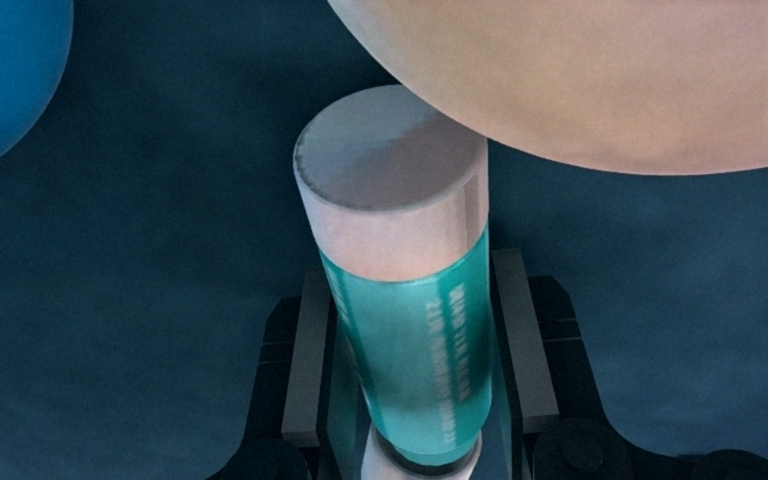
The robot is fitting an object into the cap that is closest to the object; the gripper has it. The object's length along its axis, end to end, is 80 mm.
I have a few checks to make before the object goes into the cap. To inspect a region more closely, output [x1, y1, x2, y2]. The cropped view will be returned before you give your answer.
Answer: [318, 30, 768, 480]
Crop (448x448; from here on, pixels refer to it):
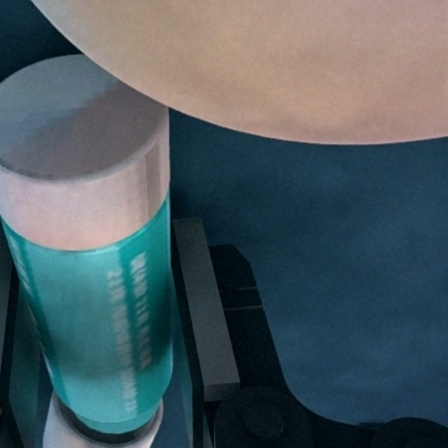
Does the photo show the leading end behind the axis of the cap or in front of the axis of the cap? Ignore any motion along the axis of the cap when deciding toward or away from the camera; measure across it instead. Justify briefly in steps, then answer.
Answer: Leading end at (114, 387), cap at (108, 397)
Gap along the axis ≈ 8.6 mm
Pushed straight in, it lands at (108, 406)
Its miss has a component of 8.7 px toward the viewer
Scale that way ≈ 3.88 px/mm
Offset = 8.7 / 3.88 = 2.2 mm
Final answer: In front
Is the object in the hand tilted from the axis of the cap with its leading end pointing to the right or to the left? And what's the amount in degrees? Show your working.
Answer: Leading end at (114, 387)
50 mm back along its center line: (91, 248)
If it were straight, that would be at (165, 233)
The difference has a component of 64.3 px to the left
At about 6.09 px/mm, that's 64.3 / 6.09 = 10.6 mm
Its tail end leans asin(10.6 / 50) = 12° that way, so its leading end points to the right
Final answer: Right, 12°
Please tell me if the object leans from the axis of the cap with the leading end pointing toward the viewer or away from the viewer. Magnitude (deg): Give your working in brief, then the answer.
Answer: Leading end at (114, 387)
50 mm back along its center line: (91, 248)
If it were straight, that would be at (165, 233)
The difference has a component of 30.4 px toward the viewer
At about 4.4 px/mm, that's 30.4 / 4.4 = 6.9 mm
Its tail end leans asin(6.9 / 50) = 8° that way, so its leading end points away from the viewer
Final answer: Away, 8°
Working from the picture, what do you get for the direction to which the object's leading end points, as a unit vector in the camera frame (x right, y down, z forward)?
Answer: [0.13, 0.65, 0.75]
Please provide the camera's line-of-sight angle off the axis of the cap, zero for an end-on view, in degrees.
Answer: 31°
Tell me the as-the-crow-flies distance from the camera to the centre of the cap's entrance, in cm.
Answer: 16.2 cm
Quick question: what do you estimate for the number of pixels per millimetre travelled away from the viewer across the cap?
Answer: 3.8
